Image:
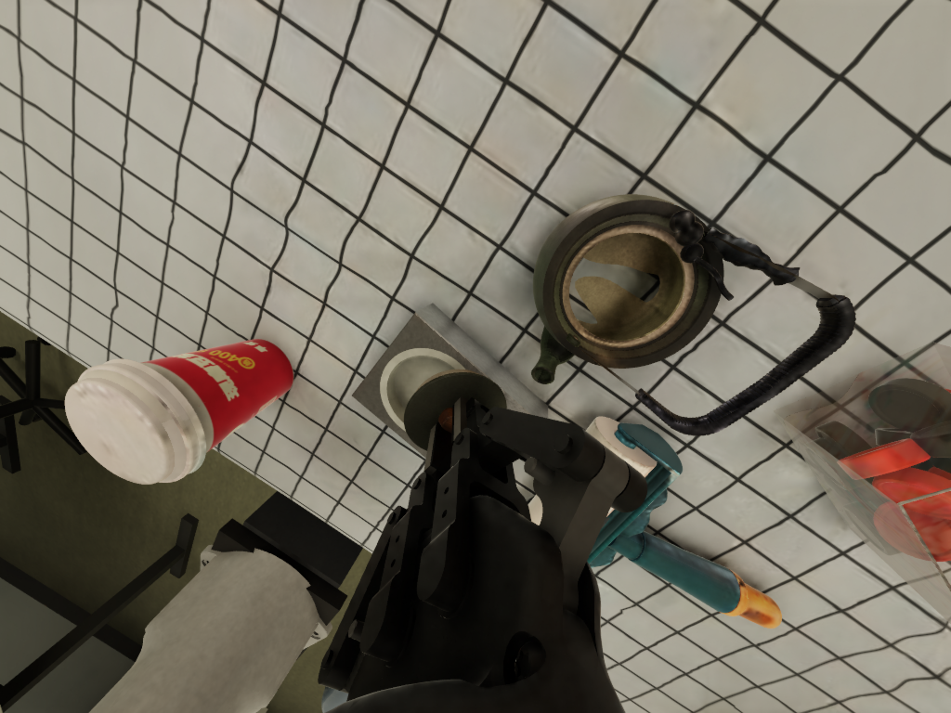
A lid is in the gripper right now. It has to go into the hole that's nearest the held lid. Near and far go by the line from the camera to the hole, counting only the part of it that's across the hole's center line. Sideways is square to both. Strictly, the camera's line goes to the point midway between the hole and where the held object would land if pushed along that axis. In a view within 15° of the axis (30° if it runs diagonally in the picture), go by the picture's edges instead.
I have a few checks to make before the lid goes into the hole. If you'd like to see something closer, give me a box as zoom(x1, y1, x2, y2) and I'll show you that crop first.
zoom(340, 230, 590, 480)
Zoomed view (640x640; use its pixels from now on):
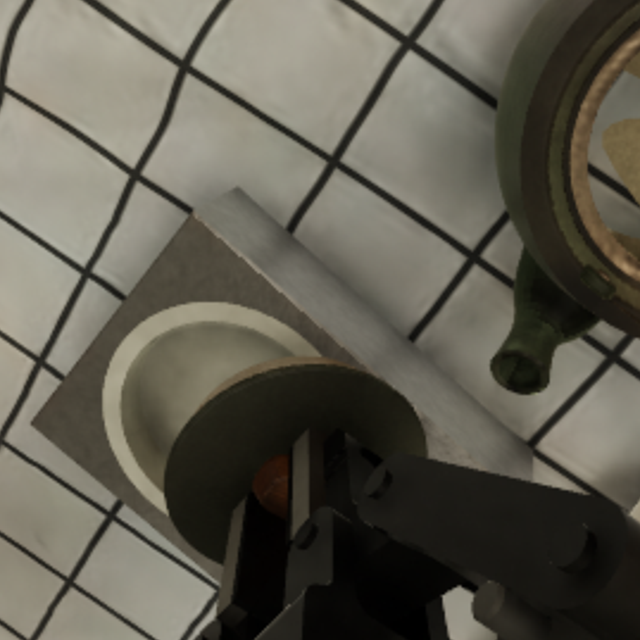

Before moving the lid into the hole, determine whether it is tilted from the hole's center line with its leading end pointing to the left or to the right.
left

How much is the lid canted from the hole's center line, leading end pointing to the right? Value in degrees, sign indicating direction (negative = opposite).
-26

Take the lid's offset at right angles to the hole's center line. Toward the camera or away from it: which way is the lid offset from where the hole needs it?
Toward

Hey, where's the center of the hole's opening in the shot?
(225, 427)

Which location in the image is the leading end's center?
(291, 445)

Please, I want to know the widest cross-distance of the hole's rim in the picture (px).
226 px

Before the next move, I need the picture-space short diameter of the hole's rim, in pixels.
190 px

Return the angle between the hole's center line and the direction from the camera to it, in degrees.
34°

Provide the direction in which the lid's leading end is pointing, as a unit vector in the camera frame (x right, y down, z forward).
[-0.22, -0.50, 0.84]

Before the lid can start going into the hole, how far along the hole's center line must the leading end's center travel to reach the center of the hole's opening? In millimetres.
20 mm

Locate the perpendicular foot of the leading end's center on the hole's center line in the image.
(196, 465)

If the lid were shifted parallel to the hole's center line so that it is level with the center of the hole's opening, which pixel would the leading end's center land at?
(312, 408)

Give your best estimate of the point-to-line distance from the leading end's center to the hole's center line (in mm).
26 mm
